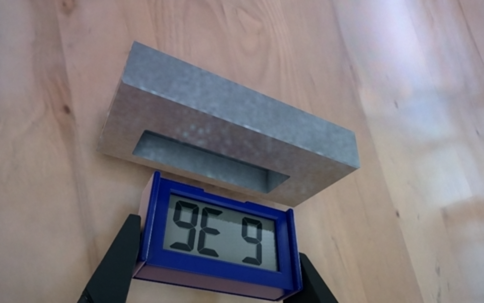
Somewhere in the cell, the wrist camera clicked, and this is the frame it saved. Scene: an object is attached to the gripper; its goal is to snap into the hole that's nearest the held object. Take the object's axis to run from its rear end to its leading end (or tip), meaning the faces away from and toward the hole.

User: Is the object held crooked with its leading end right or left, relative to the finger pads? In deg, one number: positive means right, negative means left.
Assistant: 0
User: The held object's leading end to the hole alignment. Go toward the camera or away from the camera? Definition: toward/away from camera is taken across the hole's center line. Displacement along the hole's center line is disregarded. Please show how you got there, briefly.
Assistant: Leading end at (221, 200), hole at (214, 165)
Gap along the axis ≈ 11.8 mm
Pushed straight in, it lands at (222, 175)
Its miss has a component of 9.0 px away from the camera
Scale that way ≈ 1.2 px/mm
Offset = 9.0 / 1.2 = 7.5 mm
So: toward
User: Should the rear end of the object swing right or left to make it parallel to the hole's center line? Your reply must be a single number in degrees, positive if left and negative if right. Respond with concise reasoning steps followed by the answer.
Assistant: Leading end at (221, 200)
30 mm back along its center line: (218, 272)
If it were straight, that would be at (215, 275)
The difference has a component of 3.3 px right
At about 2.76 px/mm, that's 3.3 / 2.76 = 1.2 mm
Its rear end leans asin(1.2 / 30) = 2° that way, so its leading end points left
So: 2
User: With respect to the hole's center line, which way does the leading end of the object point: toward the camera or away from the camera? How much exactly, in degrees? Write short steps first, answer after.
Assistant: Leading end at (221, 200)
30 mm back along its center line: (218, 272)
If it were straight, that would be at (215, 275)
The difference has a component of 2.4 px toward the camera
At about 0.74 px/mm, that's 2.4 / 0.74 = 3.2 mm
Its rear end leans asin(3.2 / 30) = 6° that way, so its leading end points away from the camera
So: away, 6°
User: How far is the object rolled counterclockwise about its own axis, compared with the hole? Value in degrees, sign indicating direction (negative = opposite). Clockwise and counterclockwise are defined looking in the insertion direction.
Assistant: 1
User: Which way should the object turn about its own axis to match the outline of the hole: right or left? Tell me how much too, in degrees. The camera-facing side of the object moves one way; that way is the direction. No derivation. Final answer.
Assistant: right, 1°
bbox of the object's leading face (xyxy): [142, 169, 294, 225]
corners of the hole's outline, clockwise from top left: (144, 128), (291, 176), (267, 194), (131, 154)
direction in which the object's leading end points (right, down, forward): [-0.01, -0.77, 0.64]
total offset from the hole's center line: 8.5 mm
